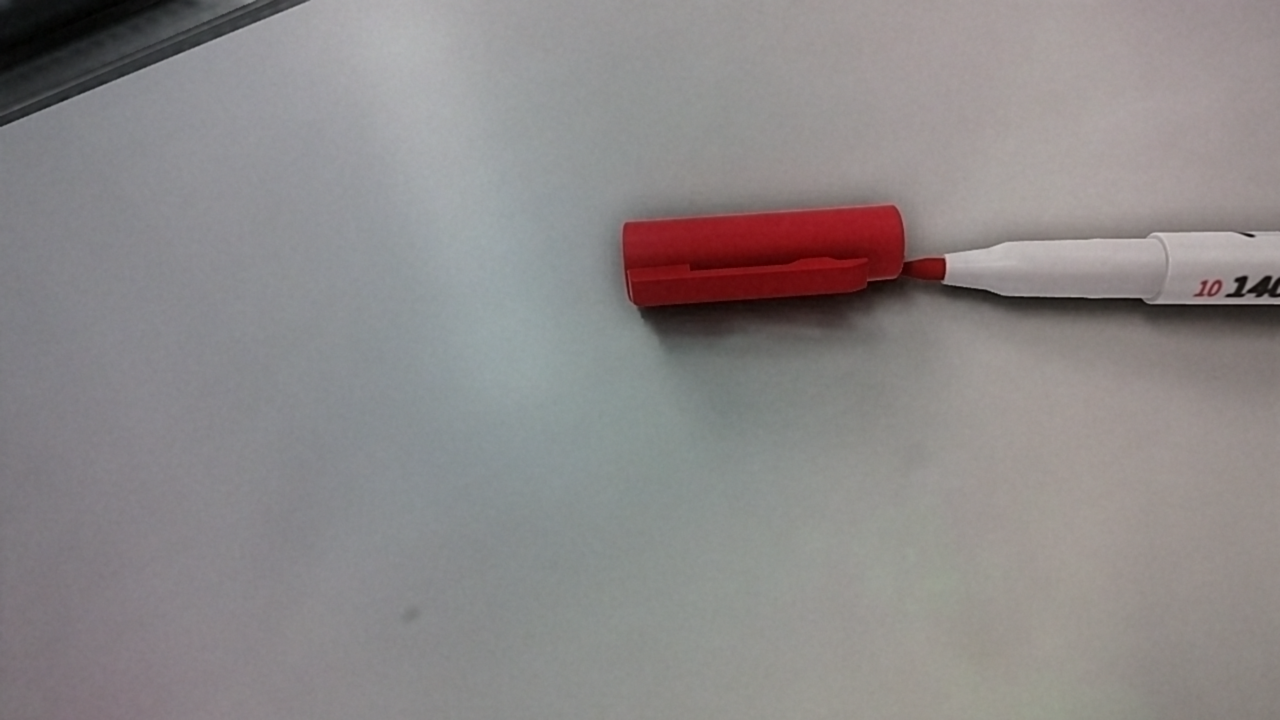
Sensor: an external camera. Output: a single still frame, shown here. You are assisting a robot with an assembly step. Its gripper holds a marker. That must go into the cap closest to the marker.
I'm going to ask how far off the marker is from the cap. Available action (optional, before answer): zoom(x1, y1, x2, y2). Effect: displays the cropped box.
zoom(820, 110, 1070, 360)
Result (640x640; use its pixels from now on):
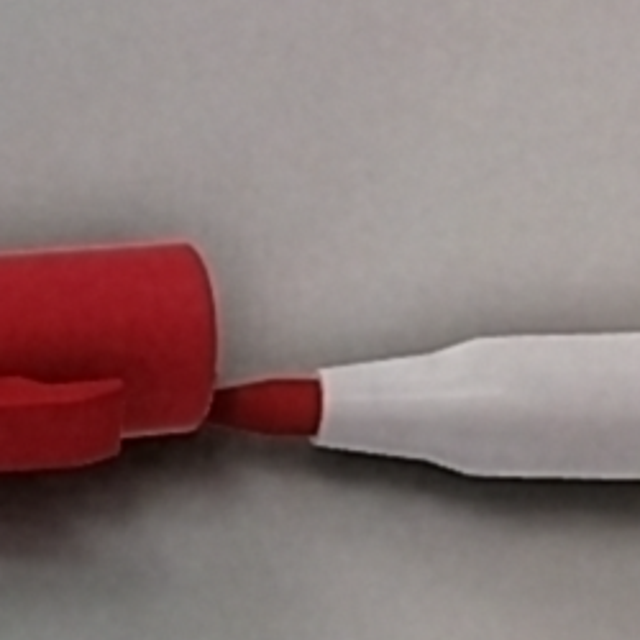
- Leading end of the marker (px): [197, 407]
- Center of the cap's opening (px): [190, 336]
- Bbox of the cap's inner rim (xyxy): [167, 254, 214, 417]
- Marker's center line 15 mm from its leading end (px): [466, 406]
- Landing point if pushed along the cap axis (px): [182, 409]
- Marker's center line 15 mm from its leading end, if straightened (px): [456, 387]
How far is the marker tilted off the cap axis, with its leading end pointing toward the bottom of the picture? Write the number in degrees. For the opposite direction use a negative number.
-4
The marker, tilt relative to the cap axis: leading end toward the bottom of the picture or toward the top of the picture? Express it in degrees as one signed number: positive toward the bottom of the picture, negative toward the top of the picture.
-4
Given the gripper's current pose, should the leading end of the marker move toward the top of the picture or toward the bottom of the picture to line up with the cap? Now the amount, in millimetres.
4.2 mm up
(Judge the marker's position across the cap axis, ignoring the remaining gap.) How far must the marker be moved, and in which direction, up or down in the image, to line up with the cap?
4.2 mm up
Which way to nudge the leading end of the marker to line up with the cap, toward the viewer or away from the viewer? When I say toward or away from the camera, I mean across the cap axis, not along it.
Toward
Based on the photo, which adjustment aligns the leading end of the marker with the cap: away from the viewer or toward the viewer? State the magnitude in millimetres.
2.2 mm toward
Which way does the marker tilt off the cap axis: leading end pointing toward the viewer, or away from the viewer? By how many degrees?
6 degrees away
